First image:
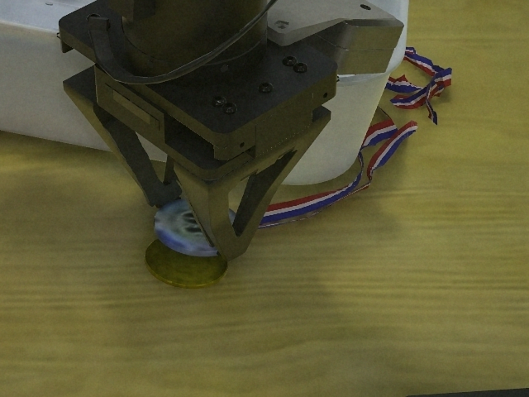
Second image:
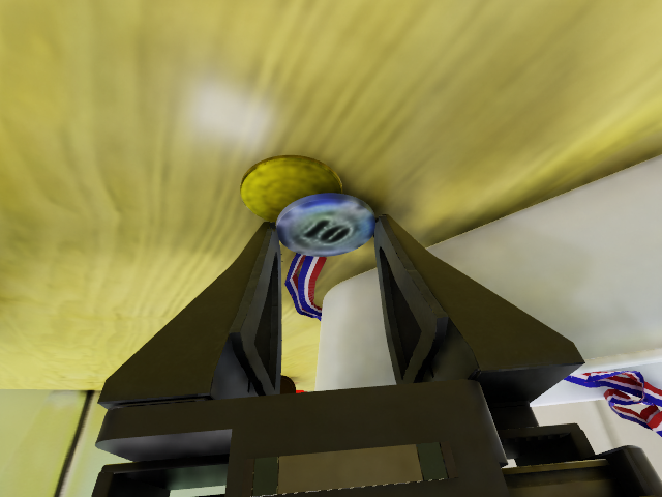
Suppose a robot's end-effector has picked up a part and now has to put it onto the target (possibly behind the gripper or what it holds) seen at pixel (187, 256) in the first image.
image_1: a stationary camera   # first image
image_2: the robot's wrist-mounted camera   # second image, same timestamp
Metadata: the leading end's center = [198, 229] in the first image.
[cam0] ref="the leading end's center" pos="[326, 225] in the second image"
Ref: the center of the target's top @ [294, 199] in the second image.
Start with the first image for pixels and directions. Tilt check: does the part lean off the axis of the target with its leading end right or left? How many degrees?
Right, 1 degree

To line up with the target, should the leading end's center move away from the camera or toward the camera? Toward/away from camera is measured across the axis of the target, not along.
Toward

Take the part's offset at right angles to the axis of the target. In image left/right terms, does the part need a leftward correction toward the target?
Yes
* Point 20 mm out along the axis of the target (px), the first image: [193, 219]
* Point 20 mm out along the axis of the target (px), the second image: [295, 246]
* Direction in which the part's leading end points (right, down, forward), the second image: [-0.08, -0.85, 0.52]
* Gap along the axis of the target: 1 mm
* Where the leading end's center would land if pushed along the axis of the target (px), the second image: [325, 222]
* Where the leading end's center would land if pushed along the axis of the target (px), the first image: [197, 232]
